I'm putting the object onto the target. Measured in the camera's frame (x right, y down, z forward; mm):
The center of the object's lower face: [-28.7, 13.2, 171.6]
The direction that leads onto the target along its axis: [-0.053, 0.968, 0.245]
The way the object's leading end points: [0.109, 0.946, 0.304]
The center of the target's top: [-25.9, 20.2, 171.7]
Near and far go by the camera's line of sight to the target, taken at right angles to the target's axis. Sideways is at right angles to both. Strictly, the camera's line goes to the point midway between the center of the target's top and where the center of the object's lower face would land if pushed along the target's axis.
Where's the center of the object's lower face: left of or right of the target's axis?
Left
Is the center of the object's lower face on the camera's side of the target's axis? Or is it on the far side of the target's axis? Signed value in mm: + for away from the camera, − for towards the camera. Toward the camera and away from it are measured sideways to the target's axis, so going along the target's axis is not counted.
2
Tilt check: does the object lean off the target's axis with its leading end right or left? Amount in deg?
9.7° right
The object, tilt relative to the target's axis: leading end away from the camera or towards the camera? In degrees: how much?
2.2° away
